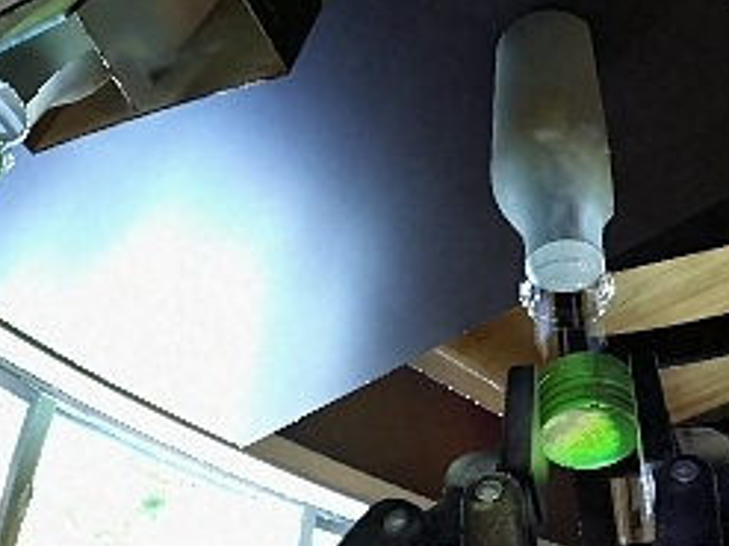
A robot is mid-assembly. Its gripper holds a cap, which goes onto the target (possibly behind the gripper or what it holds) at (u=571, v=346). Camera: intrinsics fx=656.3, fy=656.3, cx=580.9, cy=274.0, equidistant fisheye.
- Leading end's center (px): (584, 386)
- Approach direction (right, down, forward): [-0.08, -0.76, 0.65]
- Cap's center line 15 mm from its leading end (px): (589, 432)

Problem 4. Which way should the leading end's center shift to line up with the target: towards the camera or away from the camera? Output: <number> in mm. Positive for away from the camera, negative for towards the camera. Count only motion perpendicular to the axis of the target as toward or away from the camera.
12.4
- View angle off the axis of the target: 56°
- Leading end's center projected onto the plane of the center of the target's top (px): (578, 320)
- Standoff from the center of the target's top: 21.1 mm

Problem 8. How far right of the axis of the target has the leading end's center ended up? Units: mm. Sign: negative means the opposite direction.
2.5

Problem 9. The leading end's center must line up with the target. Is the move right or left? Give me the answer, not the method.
Left
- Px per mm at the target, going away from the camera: 1.9

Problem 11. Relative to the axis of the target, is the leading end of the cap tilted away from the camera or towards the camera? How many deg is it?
Away, 11°
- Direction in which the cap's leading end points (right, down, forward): [-0.07, -0.62, 0.78]
